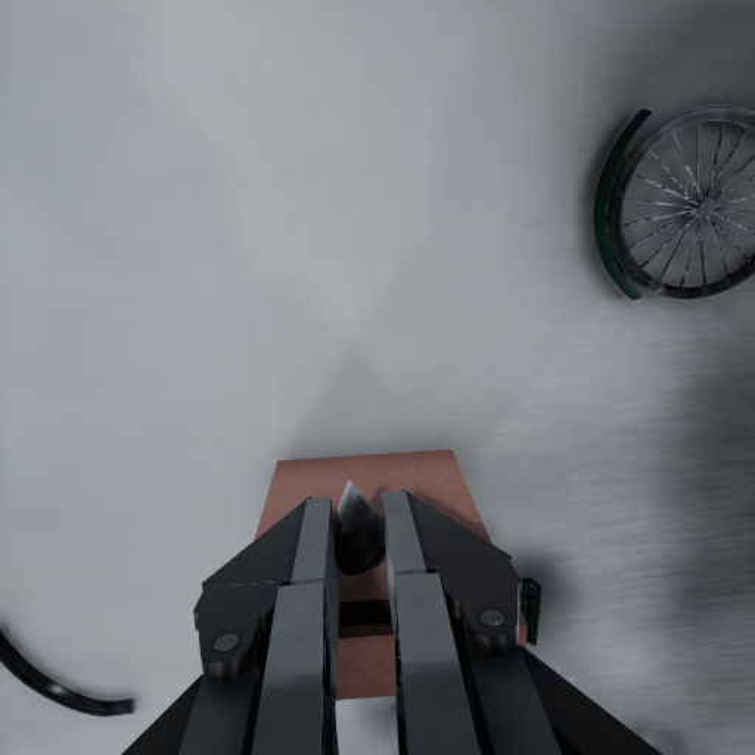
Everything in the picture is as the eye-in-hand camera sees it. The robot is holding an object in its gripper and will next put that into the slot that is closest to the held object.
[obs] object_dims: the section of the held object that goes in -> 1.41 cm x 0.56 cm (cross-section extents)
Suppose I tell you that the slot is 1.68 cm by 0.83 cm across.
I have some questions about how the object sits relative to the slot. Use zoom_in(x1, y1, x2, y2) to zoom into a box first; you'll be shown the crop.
zoom_in(270, 430, 520, 680)
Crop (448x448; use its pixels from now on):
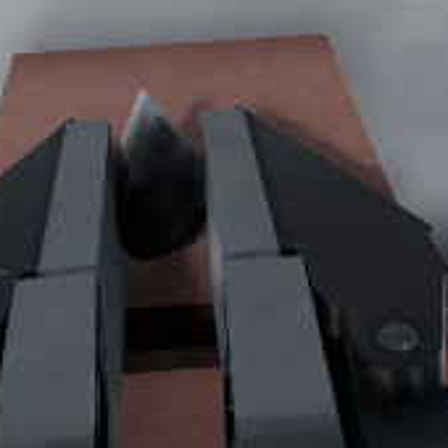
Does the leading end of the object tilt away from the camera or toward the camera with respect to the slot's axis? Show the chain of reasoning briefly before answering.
If it were straight, the object would be seen about 53° from end-on
It's seen about 47° from end-on
Its back end leans 53 - 47 = 6° toward the camera, so its leading end points away from the camera
Final answer: Away
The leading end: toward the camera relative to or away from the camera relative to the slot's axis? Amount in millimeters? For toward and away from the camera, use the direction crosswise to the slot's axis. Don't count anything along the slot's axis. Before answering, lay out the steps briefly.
Leading end at [160, 243], slot at [164, 327]
Gap along the axis ≈ 6.6 mm
Pushed straight in, it lands at [163, 281]
Its miss has a component of 46.0 px away from the camera
Scale that way ≈ 4.97 px/mm
Offset = 46.0 / 4.97 = 9.3 mm
Final answer: 9.3 mm away
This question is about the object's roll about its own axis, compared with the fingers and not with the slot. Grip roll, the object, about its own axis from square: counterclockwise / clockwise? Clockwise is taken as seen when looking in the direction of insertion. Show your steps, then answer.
Across its leading end, its midline runs from [127, 252] to [192, 234]
Square in the fingers, that would run from [126, 245] to [194, 241]
So it's rolled about 17° counterclockwise
Final answer: Counterclockwise
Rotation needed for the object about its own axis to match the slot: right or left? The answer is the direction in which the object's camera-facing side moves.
Left
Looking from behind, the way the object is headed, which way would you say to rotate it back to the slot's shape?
Clockwise.
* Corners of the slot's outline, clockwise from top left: [104, 310], [222, 301], [227, 345], [102, 354]
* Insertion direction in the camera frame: [0.05, 0.95, 0.31]
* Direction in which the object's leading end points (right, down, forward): [0.02, 0.92, 0.39]
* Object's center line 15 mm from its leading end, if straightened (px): [154, 153]
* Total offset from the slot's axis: 9.3 mm
